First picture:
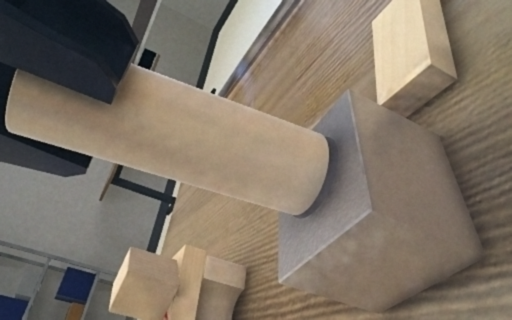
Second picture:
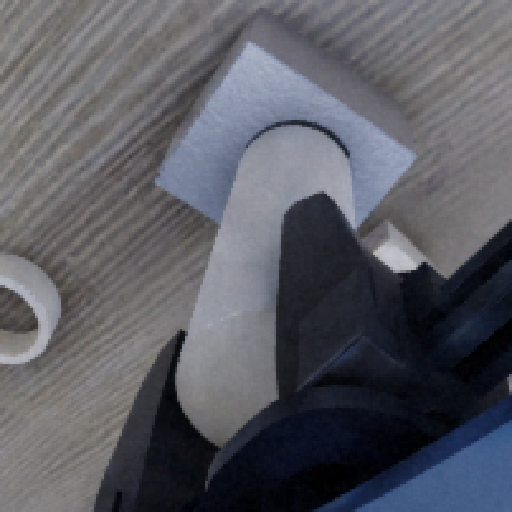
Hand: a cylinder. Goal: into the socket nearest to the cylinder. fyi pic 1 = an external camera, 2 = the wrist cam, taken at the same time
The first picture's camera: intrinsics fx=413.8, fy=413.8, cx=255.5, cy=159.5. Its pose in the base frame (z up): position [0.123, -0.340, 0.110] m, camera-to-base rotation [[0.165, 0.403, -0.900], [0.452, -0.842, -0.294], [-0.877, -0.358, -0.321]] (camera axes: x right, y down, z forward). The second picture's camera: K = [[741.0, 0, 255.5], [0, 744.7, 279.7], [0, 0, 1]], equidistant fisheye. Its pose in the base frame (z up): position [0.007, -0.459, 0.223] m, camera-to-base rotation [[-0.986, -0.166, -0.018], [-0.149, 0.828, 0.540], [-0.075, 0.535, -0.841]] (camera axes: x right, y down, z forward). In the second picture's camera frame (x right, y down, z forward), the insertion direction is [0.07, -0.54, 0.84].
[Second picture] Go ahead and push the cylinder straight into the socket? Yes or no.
No. Swing the cylinder's back end 3° to the far side, pivoting on its leading end. Then slide it straight in.
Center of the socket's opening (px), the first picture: (311, 177)
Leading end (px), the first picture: (304, 173)
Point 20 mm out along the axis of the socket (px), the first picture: (262, 156)
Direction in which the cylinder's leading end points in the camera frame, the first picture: [0.90, 0.30, 0.32]
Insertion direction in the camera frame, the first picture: [0.88, 0.36, 0.32]
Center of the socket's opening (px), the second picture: (295, 174)
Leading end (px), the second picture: (294, 180)
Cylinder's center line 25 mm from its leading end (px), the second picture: (289, 219)
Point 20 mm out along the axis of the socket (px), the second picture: (293, 208)
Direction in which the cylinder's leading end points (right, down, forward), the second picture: [0.09, -0.48, 0.87]
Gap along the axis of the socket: 3.1 mm
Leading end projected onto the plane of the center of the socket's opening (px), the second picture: (294, 175)
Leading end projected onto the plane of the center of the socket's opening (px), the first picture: (312, 176)
